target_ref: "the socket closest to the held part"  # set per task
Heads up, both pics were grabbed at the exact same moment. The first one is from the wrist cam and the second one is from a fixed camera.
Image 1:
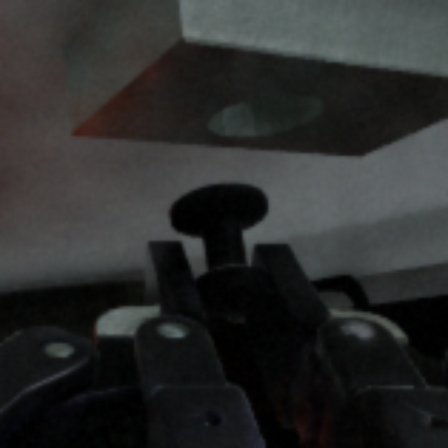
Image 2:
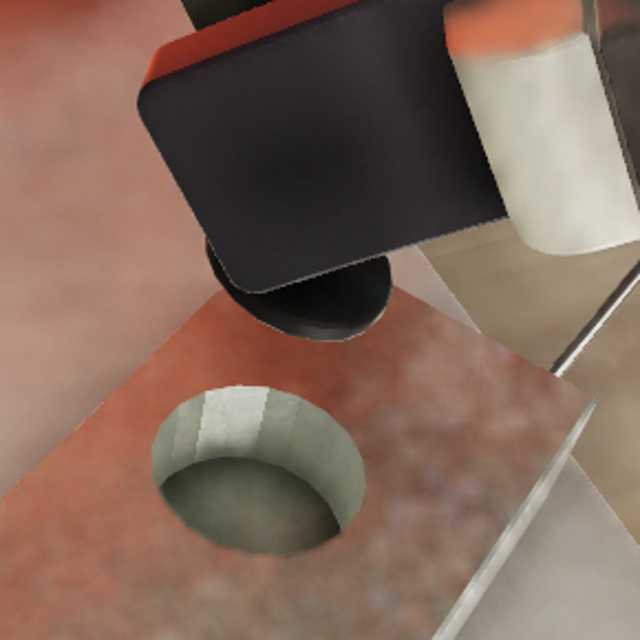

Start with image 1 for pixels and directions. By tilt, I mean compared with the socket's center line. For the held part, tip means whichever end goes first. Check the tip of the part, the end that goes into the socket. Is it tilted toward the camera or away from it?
Away from it

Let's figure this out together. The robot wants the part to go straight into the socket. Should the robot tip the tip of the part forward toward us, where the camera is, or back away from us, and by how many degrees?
Forward toward us, 11.8 degrees.

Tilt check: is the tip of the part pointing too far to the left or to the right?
left

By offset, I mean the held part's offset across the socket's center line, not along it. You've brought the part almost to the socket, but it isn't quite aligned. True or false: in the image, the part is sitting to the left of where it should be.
True

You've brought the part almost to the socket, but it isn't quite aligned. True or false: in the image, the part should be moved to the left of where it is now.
False
